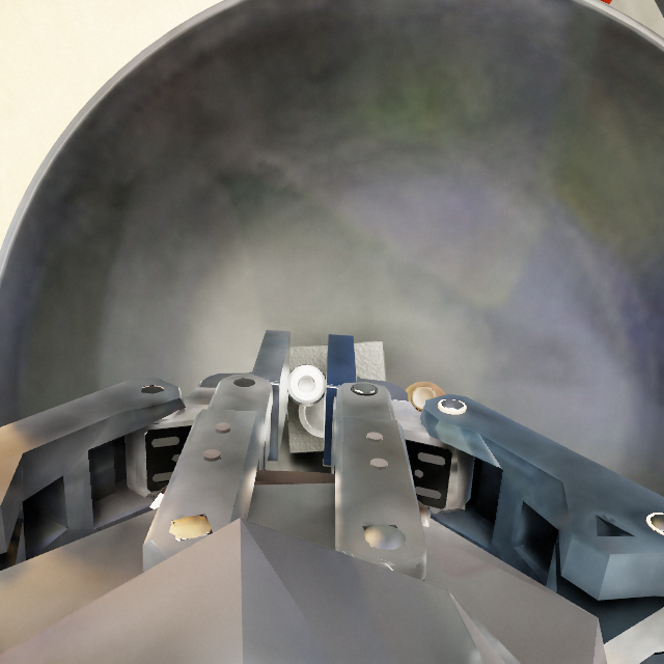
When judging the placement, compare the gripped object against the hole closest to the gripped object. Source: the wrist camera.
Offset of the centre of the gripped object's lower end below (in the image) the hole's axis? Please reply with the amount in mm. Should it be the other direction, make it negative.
-6.5
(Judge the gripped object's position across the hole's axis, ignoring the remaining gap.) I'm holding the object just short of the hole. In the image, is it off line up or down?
up
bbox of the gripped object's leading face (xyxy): [287, 368, 325, 406]
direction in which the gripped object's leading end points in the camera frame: [-0.04, 0.17, 0.99]
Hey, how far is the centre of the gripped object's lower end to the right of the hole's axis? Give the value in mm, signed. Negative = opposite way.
-4.8
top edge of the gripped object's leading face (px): (306, 368)
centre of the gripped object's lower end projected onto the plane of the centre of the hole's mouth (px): (308, 389)
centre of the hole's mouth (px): (324, 411)
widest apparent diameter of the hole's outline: 42 px
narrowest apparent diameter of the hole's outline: 42 px
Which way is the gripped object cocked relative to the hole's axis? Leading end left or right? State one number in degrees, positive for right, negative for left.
-4
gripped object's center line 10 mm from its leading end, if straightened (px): (303, 384)
